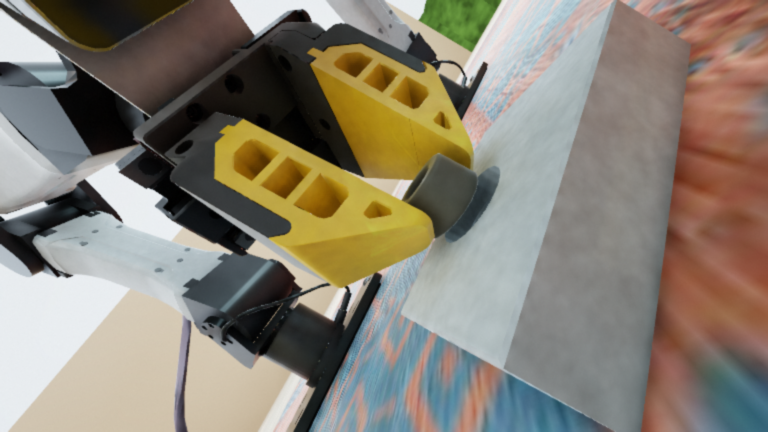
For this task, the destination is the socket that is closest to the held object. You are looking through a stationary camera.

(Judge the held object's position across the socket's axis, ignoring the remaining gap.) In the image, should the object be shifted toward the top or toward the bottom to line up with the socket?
Toward the top

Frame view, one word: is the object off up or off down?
down

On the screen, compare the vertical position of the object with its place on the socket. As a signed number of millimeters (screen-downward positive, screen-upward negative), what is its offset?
+3 mm

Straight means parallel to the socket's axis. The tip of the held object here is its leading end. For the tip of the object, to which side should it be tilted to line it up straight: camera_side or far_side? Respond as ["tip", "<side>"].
["tip", "camera_side"]

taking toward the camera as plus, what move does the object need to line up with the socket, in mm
+5 mm

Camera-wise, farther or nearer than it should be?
Farther

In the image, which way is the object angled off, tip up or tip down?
Tip down

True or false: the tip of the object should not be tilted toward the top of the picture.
False
